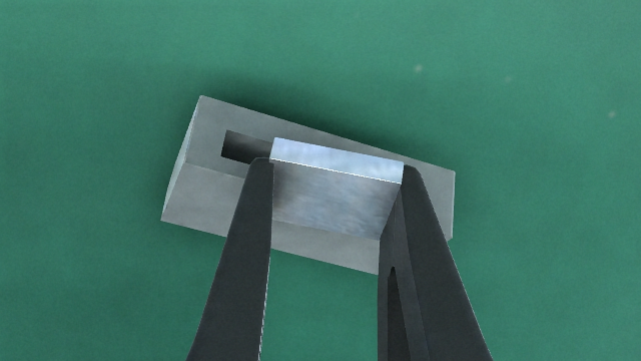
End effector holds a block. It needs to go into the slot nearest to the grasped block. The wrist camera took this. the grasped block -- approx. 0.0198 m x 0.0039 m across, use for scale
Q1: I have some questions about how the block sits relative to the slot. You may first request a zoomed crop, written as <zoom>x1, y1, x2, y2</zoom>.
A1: <zoom>130, 21, 470, 361</zoom>
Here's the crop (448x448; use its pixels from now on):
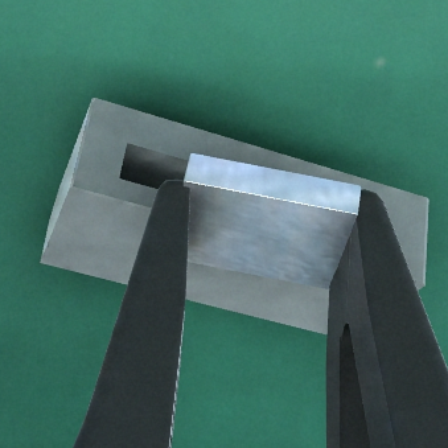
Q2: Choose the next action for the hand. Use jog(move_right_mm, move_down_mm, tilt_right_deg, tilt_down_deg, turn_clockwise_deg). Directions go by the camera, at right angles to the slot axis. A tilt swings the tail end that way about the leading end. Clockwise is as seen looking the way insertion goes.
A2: jog(-6.9, -12.8, 14, 5, -3)
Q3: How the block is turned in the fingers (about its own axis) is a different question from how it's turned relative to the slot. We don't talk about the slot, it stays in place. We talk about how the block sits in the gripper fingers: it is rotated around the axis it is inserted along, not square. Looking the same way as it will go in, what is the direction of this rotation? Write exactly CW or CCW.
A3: CW
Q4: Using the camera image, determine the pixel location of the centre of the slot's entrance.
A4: x=198, y=181
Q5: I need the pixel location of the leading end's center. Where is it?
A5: x=256, y=262
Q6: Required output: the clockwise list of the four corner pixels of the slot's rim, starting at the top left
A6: x=127, y=142, x=272, y=185, x=267, y=220, x=119, y=178
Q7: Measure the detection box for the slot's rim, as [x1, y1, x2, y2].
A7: [119, 142, 272, 220]
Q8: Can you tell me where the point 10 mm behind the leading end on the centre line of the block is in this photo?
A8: x=264, y=225
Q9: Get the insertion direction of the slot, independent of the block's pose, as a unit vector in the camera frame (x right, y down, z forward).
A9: [-0.34, 0.39, 0.86]
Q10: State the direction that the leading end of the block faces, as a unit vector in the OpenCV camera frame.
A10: [-0.09, 0.50, 0.86]
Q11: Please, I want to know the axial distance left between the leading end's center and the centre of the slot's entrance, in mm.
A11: 5
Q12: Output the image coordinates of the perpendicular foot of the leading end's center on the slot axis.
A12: x=208, y=167
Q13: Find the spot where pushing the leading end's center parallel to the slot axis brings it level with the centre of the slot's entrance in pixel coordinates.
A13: x=244, y=274
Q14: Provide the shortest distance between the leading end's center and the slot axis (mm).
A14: 15
